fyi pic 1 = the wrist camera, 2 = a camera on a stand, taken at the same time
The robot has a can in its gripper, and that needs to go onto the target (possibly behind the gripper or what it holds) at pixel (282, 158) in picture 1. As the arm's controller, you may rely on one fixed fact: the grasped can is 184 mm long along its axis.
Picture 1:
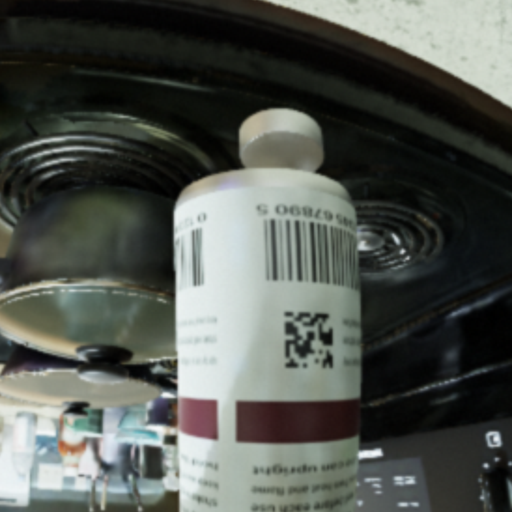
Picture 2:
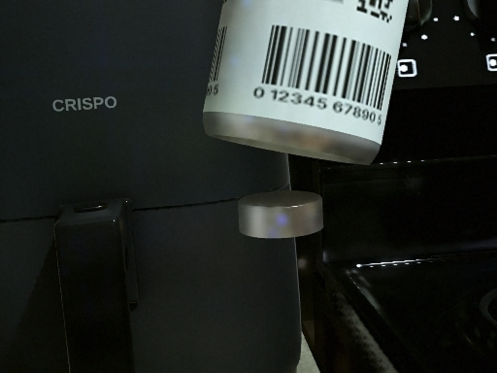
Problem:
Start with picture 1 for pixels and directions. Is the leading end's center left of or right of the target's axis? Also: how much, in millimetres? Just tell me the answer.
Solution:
Left, 6 mm

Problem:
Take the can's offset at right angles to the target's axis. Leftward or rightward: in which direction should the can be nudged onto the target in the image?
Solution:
Rightward

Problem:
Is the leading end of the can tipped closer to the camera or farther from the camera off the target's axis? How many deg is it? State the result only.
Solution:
Closer, 16 degrees
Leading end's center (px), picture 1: (263, 196)
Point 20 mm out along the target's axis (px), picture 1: (285, 210)
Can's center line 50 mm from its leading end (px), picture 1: (269, 363)
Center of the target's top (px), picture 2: (279, 197)
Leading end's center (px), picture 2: (287, 149)
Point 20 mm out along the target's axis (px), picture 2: (276, 132)
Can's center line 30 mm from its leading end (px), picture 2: (306, 49)
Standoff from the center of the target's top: 15 mm
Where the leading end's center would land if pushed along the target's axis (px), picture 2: (289, 200)
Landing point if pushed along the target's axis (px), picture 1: (262, 158)

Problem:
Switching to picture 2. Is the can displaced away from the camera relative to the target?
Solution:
No

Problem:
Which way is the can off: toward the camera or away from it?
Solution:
Toward the camera, 5 mm.

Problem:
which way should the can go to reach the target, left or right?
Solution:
left
